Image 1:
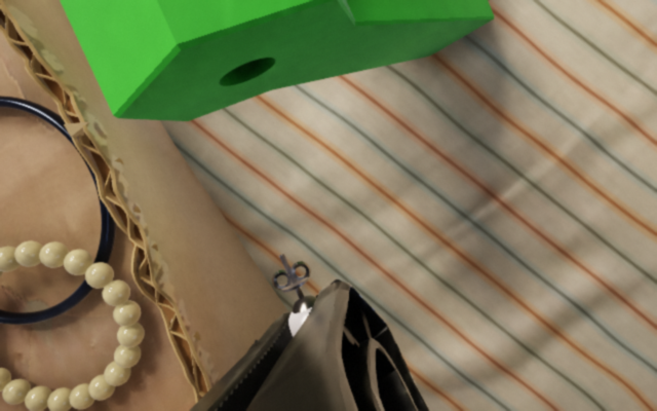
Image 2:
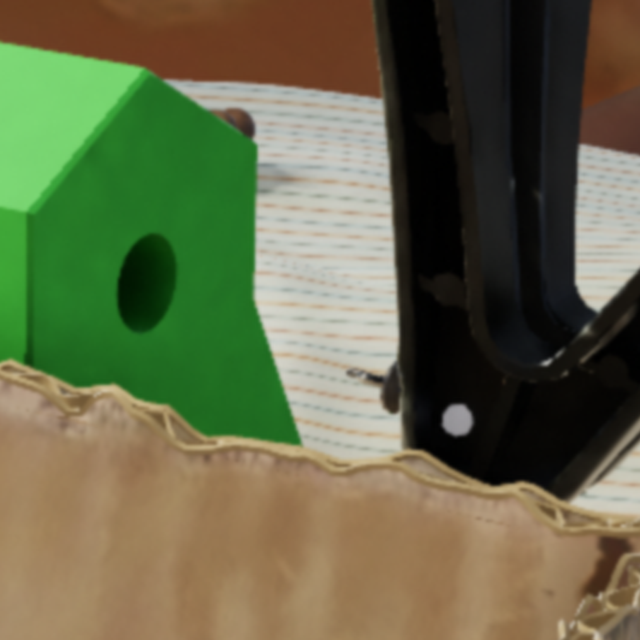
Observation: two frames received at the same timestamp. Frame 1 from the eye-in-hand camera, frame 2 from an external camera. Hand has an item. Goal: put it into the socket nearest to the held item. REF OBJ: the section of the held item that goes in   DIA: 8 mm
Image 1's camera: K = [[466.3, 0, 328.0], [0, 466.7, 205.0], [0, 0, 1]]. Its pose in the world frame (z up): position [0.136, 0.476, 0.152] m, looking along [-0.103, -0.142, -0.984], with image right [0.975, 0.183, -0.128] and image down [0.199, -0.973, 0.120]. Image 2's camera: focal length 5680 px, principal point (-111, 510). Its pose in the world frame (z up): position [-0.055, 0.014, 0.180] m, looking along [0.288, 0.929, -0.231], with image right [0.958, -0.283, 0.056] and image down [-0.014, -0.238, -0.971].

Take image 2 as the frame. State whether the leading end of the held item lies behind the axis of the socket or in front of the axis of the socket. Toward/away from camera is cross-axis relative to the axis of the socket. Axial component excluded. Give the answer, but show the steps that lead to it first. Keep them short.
Image 2: leading end at (347, 371), socket at (147, 283)
Image 1: leading end at (281, 253), socket at (247, 72)
Let g be the gap along the axis, d the offset away from image 2's camera, and s the offset downward in image 2
s ≈ 4.0 mm
In image 2 it looks 18.3 mm out along the axis: 0.82 g + 0.57 d = 18.3
In image 1 it looks -6.8 mm across the axis (right is positive): 1.0 d - 0.03 s = -6.8
Solving: g = 27.0 mm, d = -6.7 mm
Answer: in front

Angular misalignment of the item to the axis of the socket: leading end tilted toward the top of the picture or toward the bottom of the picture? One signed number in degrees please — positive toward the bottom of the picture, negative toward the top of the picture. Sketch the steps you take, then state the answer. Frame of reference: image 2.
Leading end at (347, 371)
10 mm back along its center line: (443, 400)
If it were straight, that would be at (445, 391)
The difference has a component of 8.4 px toward the bottom of the picture
At about 11.84 px/mm, that's 8.4 / 11.84 = 0.7 mm
Its tail end leans asin(0.7 / 10) = 4° that way, so its leading end points toward the top of the picture
Answer: -4
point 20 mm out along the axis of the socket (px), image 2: (331, 321)
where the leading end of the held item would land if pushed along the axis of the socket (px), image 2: (95, 318)
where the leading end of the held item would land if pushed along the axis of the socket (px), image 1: (209, 95)

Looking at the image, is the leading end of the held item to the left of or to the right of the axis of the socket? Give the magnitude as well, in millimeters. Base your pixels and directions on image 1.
6.7 mm left

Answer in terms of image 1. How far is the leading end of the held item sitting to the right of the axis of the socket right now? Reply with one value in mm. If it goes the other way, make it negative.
-6.7
